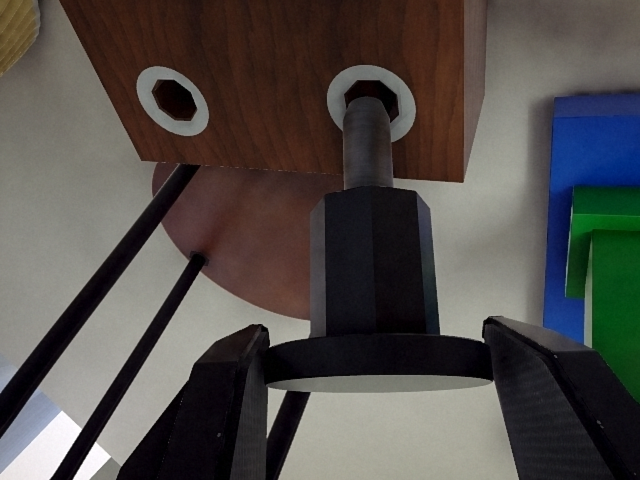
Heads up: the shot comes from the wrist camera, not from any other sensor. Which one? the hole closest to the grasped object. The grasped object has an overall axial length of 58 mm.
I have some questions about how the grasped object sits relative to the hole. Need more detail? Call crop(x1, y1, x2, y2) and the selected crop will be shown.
crop(220, 20, 520, 320)
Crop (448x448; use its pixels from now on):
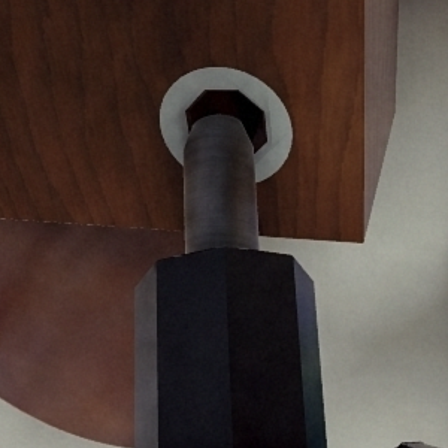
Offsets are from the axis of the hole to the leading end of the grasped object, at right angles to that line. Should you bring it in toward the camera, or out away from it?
Out away from it
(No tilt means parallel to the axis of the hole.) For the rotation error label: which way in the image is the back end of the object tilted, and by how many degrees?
Right, 24°
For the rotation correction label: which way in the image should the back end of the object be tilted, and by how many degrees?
Left, 24°
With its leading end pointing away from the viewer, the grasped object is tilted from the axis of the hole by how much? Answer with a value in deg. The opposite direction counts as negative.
-17
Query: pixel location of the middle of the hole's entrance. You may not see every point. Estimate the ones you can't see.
[224, 129]
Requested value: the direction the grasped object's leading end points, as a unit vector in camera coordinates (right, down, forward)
[-0.01, -0.94, 0.33]
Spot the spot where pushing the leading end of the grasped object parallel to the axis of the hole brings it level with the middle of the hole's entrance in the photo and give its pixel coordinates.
[221, 118]
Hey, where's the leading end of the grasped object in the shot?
[217, 127]
